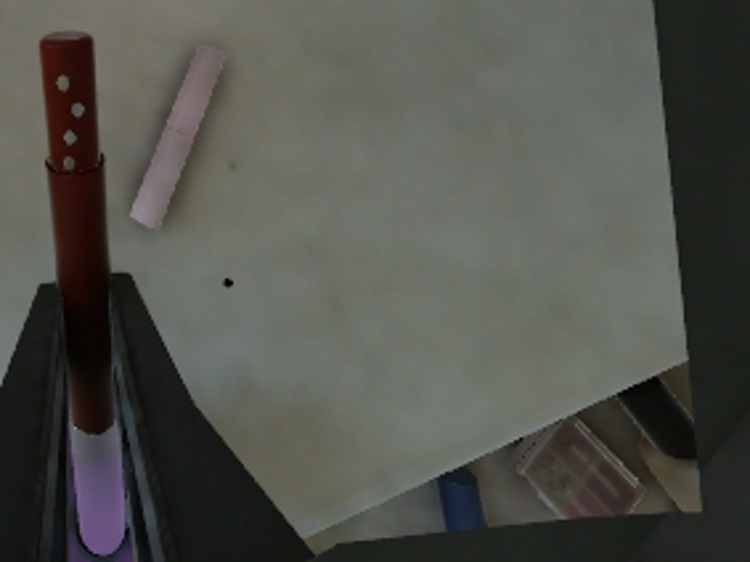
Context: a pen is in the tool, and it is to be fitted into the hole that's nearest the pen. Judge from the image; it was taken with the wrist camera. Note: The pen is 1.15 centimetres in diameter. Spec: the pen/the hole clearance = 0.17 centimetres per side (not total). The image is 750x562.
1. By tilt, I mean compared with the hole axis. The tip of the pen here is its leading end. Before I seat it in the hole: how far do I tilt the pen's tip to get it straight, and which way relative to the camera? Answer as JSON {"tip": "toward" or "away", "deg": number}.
{"tip": "away", "deg": 4}

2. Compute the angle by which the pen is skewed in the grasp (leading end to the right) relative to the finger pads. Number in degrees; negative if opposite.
0

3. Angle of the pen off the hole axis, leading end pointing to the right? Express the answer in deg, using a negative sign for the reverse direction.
-1

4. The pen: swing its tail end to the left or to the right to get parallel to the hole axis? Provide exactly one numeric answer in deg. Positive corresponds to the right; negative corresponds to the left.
-1

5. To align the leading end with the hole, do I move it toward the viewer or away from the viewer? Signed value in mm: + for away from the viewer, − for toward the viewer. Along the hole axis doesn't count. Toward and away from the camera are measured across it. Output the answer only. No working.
3

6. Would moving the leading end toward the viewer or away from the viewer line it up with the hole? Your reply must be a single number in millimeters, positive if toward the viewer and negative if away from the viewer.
-3

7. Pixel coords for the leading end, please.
[102, 525]

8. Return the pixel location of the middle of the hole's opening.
[101, 517]

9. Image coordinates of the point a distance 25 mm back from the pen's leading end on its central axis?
[97, 457]

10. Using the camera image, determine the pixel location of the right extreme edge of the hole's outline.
[129, 512]

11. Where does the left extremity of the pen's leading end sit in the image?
[79, 529]

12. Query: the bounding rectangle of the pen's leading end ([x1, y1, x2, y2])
[79, 497, 125, 556]

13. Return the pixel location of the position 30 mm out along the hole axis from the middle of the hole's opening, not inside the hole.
[94, 447]

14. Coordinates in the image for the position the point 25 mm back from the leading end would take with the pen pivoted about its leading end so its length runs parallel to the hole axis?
[96, 467]

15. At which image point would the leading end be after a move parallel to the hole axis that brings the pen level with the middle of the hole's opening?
[103, 533]
